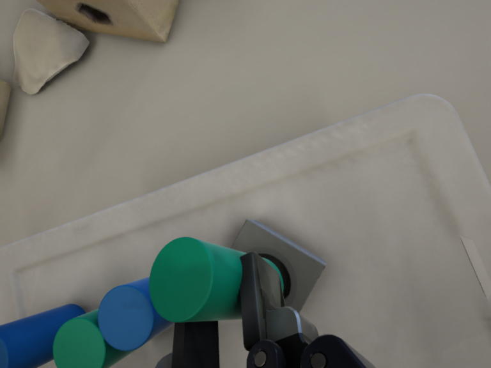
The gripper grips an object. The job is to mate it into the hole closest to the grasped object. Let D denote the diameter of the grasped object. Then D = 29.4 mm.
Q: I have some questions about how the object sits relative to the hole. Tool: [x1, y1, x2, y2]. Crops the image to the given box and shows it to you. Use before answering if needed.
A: [140, 198, 310, 368]
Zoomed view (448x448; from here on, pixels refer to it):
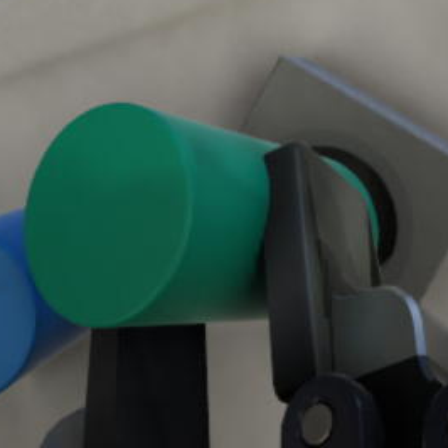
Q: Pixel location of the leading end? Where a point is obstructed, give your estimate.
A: (308, 234)
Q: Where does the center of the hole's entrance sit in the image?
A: (320, 223)
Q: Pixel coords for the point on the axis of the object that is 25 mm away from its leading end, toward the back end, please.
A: (237, 226)
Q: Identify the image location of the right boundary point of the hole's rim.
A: (397, 225)
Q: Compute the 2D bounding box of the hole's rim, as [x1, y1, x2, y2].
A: [247, 145, 396, 302]
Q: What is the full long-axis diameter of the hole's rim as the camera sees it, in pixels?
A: 158
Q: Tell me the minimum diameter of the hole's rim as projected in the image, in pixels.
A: 147
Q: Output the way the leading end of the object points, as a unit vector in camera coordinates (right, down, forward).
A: [0.50, 0.31, 0.81]
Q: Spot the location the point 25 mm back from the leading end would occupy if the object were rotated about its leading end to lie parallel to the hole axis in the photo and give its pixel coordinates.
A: (278, 260)
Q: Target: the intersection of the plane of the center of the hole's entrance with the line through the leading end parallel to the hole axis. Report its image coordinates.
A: (319, 224)
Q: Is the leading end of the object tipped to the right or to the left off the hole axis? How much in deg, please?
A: 17.0° right
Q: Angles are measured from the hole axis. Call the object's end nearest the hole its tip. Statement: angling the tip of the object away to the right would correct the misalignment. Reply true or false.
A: false
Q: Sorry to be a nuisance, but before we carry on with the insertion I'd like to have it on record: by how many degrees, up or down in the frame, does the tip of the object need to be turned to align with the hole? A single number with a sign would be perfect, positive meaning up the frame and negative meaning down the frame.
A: +11.2°
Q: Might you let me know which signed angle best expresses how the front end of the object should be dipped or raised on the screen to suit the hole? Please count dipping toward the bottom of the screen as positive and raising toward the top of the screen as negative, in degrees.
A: -11.2°
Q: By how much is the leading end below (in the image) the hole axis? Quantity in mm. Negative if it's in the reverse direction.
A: 0.4
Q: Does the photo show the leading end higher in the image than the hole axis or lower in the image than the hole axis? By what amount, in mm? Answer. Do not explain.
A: 0.4 mm lower
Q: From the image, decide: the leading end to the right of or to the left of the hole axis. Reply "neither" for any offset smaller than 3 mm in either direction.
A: neither
